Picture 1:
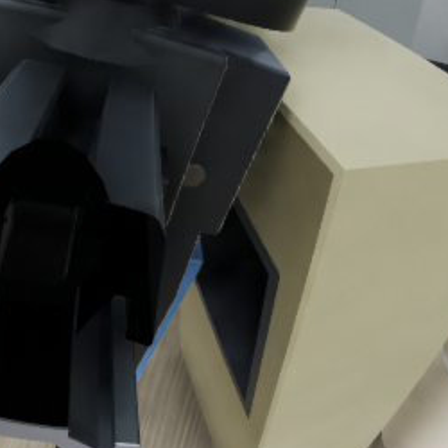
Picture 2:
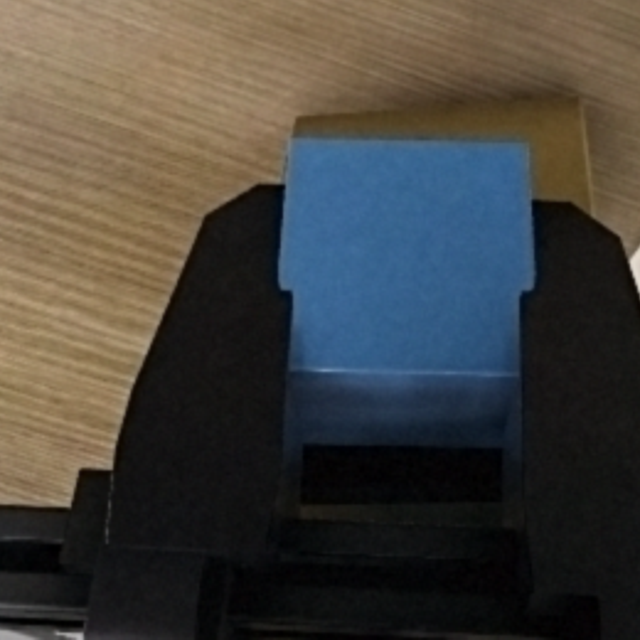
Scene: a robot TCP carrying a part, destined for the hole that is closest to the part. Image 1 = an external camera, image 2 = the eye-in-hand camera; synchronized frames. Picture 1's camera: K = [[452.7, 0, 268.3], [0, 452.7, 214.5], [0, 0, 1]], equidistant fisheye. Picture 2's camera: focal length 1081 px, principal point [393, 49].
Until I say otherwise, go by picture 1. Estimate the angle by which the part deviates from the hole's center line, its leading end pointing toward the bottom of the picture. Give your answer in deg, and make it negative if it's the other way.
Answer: 23
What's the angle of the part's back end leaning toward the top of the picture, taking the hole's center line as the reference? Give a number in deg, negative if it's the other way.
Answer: 23
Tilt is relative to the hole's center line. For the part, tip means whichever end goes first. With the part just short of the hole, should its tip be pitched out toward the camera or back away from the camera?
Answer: Out toward the camera
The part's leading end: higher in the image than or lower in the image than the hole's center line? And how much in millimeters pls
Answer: 2.8 mm higher
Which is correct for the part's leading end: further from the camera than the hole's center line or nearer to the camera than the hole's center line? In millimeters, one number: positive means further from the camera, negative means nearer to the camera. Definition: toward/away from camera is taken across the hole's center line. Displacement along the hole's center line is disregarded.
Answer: 2.3
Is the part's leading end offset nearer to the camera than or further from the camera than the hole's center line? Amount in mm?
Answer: 2.3 mm further
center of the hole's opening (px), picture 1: [220, 272]
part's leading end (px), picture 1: [160, 266]
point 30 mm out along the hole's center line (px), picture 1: [47, 301]
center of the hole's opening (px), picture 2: [389, 384]
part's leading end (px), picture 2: [404, 337]
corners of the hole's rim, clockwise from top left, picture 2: [294, 303], [505, 294], [507, 483], [254, 489]
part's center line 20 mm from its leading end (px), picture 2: [406, 282]
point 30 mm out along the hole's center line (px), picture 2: [355, 229]
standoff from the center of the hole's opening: 9.7 mm
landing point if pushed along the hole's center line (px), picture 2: [414, 384]
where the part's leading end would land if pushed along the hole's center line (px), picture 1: [214, 257]
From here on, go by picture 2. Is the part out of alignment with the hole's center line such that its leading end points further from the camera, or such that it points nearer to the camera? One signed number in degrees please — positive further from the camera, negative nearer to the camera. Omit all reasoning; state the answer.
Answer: 24
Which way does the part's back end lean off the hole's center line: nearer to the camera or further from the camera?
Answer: nearer
